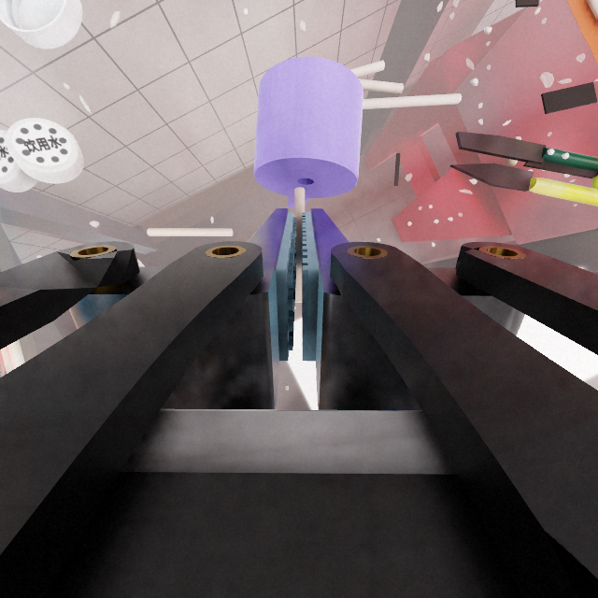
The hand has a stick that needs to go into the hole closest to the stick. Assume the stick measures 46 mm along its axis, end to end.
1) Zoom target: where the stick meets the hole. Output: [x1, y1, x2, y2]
[250, 150, 360, 260]
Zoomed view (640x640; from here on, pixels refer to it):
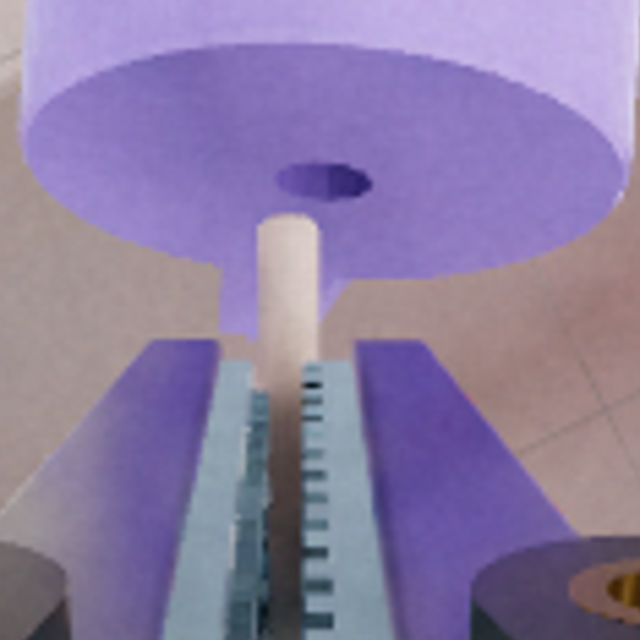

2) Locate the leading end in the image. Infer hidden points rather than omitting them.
[288, 221]

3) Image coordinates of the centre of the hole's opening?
[323, 181]

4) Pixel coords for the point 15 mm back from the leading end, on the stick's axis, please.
[287, 439]

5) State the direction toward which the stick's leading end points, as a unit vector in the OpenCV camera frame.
[0.00, -1.00, 0.01]

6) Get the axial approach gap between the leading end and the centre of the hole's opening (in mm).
4

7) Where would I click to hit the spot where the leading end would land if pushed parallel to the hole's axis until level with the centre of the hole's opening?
[292, 161]

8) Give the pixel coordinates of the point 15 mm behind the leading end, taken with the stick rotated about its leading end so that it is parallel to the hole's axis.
[275, 440]

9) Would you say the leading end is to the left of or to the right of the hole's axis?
left

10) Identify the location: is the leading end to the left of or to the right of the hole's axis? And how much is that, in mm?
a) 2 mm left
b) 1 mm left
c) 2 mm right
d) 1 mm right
a

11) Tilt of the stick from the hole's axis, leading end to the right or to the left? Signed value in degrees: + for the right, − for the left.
-3

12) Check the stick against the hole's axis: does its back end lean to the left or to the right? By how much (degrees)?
3 degrees right

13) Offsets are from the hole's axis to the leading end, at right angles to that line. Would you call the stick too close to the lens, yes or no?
Yes

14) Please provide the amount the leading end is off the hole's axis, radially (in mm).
4

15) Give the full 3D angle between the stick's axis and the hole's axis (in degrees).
4
